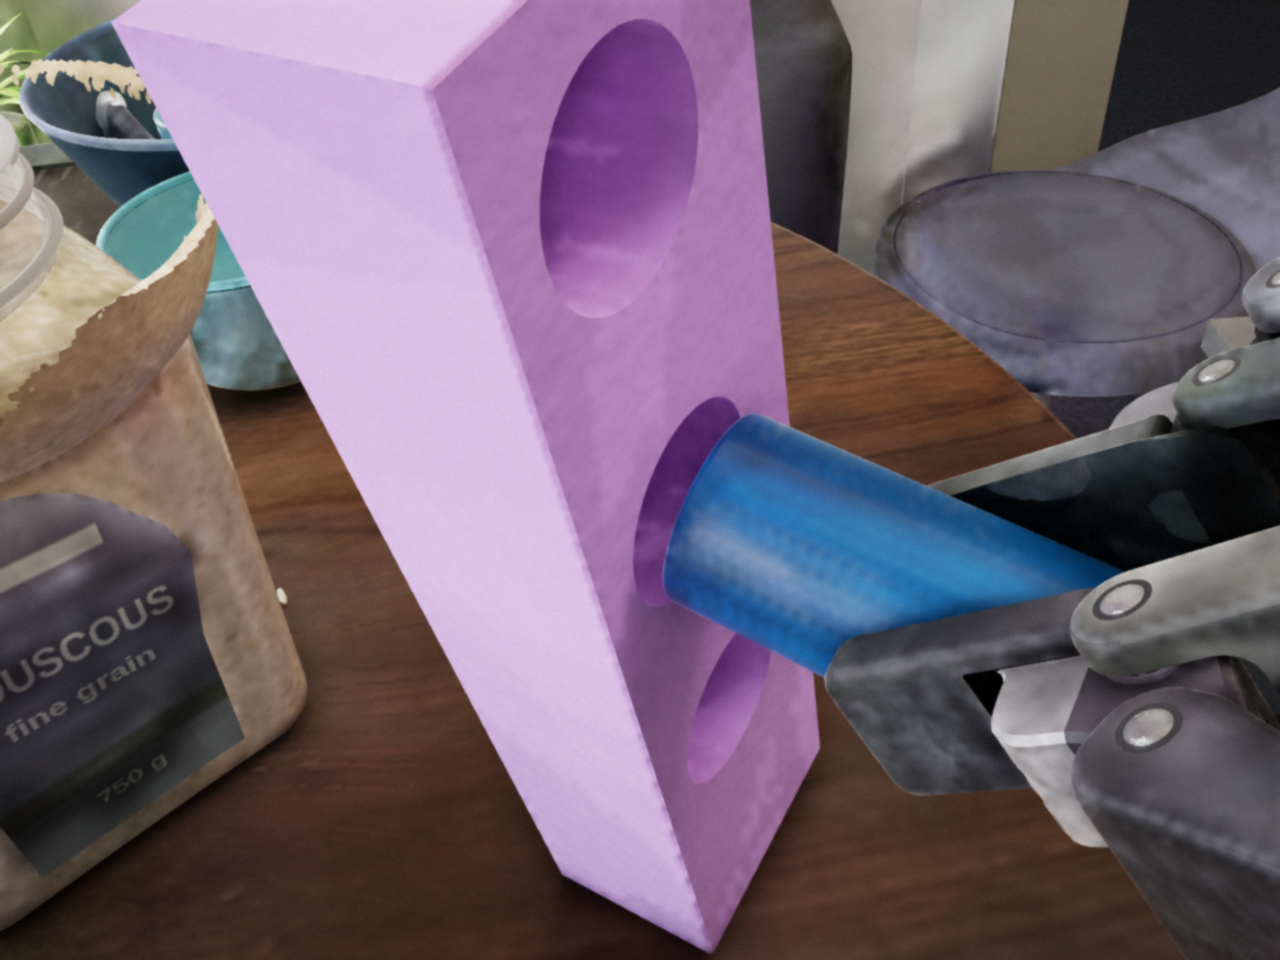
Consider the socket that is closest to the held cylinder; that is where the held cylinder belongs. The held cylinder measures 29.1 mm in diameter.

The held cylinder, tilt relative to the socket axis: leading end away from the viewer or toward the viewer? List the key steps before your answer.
If it were straight, the held cylinder would be seen about 68° from end-on
It's seen about 75° from end-on
Its back end leans 75 - 68 = 7° away from the viewer, so its leading end points toward the viewer
Answer: toward
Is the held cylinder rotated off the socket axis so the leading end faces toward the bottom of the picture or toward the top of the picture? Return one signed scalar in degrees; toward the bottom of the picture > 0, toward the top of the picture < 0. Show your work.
Leading end at [711, 505]
30 mm back along its center line: [909, 597]
If it were straight, that would be at [913, 576]
The difference has a component of 21.3 px toward the bottom of the picture
At about 7.6 px/mm, that's 21.3 / 7.6 = 2.8 mm
Its back end leans asin(2.8 / 30) = 5° that way, so its leading end points toward the top of the picture
Answer: -5
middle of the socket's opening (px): [691, 502]
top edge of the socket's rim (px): [728, 398]
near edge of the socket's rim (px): [647, 487]
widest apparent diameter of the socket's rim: 221 px
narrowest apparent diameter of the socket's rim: 86 px
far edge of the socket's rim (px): [729, 515]
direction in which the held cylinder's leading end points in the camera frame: [-0.86, -0.40, 0.32]
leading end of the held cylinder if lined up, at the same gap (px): [710, 509]
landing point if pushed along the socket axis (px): [693, 498]
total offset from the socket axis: 0.6 mm
